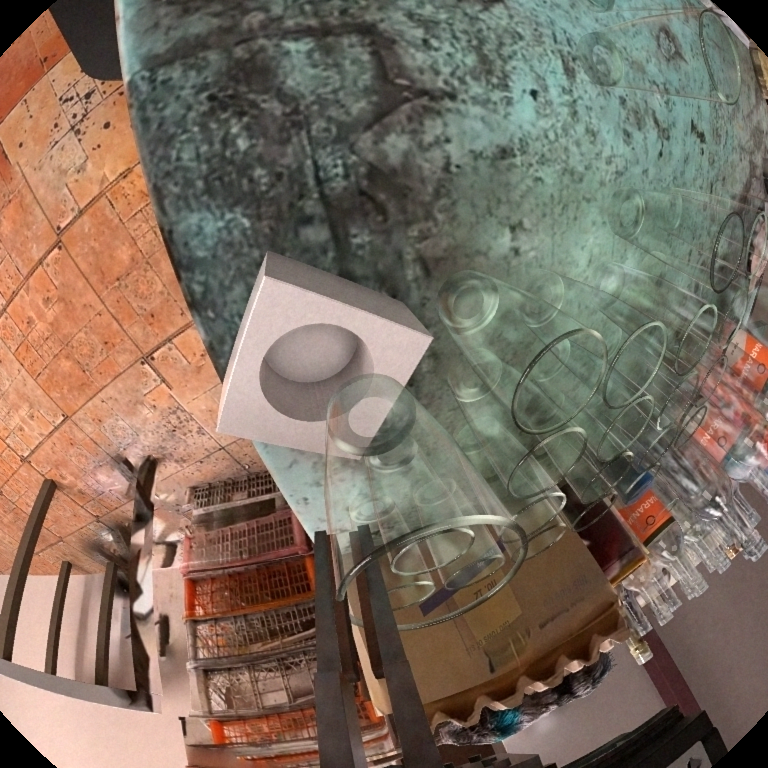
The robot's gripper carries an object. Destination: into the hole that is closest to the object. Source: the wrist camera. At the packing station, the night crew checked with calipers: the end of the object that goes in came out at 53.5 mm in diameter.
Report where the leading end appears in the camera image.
(369, 412)

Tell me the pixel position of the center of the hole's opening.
(317, 376)

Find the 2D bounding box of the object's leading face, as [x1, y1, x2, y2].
[326, 373, 410, 447]

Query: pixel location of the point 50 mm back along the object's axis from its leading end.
(393, 472)

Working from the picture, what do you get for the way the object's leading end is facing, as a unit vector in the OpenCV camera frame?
[-0.23, -0.43, 0.87]

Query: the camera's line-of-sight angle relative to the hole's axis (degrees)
33.7°

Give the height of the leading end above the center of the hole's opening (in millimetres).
11 mm

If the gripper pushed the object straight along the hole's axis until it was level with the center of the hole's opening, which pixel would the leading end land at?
(364, 400)

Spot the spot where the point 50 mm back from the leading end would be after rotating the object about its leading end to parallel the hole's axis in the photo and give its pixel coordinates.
(398, 484)

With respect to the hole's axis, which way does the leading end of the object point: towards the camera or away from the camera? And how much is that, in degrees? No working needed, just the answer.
Away, 9.5°

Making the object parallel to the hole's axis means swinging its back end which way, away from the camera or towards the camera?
Away

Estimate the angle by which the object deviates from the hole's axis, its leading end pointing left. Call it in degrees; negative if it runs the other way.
-0.8

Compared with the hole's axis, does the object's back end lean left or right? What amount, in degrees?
Left, 0.8°

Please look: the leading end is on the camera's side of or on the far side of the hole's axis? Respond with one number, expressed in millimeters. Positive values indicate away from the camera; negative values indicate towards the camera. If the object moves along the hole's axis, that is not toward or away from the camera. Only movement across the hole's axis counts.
24

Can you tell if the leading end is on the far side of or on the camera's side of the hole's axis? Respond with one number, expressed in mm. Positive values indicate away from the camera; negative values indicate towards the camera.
24
